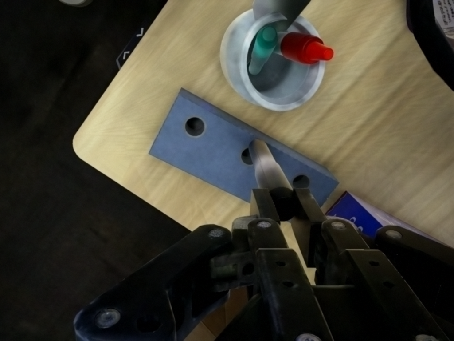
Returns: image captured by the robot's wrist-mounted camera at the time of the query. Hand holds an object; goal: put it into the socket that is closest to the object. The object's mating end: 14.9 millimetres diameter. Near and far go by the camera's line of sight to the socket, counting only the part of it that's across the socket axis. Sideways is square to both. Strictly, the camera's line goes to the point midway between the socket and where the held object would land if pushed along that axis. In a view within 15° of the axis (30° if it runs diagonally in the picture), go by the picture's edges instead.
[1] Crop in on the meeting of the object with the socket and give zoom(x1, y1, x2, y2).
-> zoom(210, 100, 310, 200)
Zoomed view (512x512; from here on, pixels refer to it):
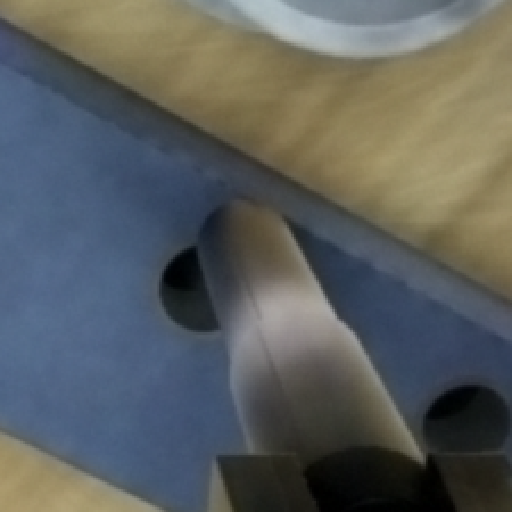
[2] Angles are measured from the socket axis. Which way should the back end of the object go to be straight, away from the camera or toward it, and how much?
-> Away from the camera, 5.2 degrees.
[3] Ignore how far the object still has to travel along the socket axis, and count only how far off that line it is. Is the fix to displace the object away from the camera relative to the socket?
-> Yes
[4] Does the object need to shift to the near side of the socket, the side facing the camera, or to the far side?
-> far
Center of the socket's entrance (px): (206, 288)
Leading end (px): (243, 243)
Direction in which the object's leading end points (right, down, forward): [-0.02, -0.31, 0.95]
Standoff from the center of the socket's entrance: 6 mm
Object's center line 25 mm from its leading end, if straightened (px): (267, 300)
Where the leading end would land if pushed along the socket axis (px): (237, 231)
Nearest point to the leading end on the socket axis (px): (211, 301)
